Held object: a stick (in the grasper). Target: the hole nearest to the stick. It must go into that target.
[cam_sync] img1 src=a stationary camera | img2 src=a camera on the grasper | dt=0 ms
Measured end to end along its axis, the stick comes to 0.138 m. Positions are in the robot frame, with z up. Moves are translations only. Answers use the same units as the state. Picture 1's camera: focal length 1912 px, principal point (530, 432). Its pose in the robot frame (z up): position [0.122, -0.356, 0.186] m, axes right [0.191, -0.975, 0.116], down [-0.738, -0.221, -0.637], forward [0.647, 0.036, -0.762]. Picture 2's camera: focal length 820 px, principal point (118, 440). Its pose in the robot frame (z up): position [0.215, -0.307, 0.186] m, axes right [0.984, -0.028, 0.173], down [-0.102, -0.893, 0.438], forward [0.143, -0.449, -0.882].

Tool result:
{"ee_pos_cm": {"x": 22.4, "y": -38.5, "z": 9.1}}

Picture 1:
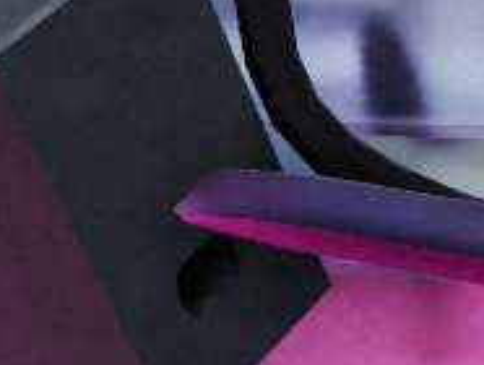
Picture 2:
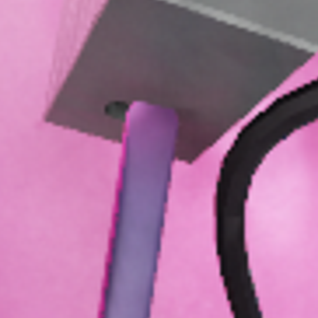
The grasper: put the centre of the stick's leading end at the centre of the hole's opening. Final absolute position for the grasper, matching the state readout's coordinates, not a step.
{"x": 22.3, "y": -38.7, "z": 8.3}
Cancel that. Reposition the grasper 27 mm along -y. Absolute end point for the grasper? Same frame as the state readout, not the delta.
{"x": 22.4, "y": -41.2, "z": 9.1}
